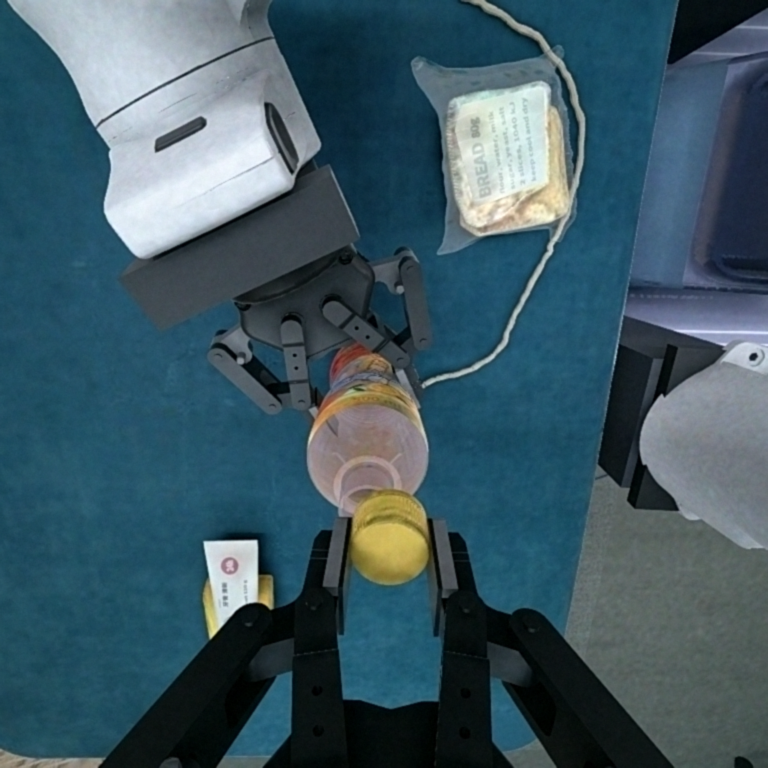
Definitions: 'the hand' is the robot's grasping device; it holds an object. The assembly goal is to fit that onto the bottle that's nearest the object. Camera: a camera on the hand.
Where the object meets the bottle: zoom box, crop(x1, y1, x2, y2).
crop(280, 440, 460, 620)
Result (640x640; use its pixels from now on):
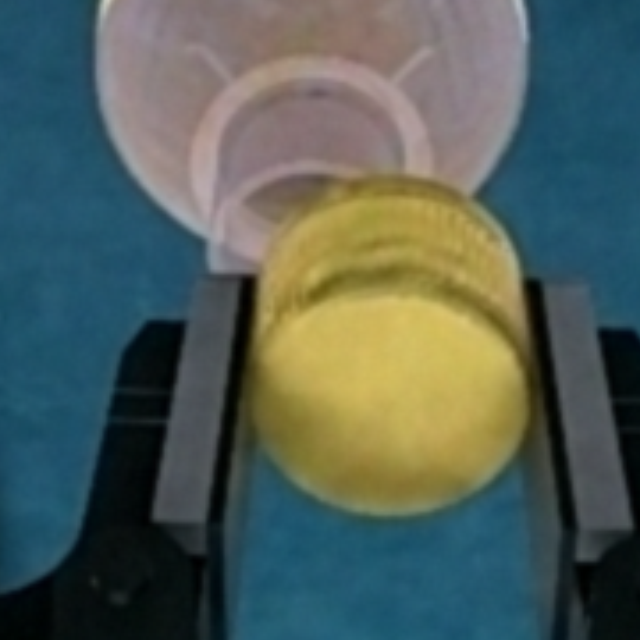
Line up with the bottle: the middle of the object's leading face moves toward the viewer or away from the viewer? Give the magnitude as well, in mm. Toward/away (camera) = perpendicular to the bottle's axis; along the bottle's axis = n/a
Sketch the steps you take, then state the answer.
Leading end at x=389, y=291, bottle at x=310, y=251
Gap along the axis ≈ 11.1 mm
Pushed straight on, it lands at x=386, y=237
Its miss has a component of 13.3 px toward the viewer
Scale that way ≈ 7.1 px/mm
Offset = 13.3 / 7.1 = 1.9 mm
Answer: Away, 1.9 mm
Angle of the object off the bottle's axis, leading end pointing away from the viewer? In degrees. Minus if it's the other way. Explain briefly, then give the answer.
Leading end at x=389, y=291
20 mm back along its center line: x=391, y=403
If it were straight, that would be at x=394, y=404
The difference has a component of 1.8 px toward the viewer
At about 8.07 px/mm, that's 1.8 / 8.07 = 0.2 mm
Its rear end leans asin(0.2 / 20) = 1° that way, so its leading end points away from the viewer
Answer: +1
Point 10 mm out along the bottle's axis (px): x=308, y=300
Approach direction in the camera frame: [-0.02, -0.30, 0.95]
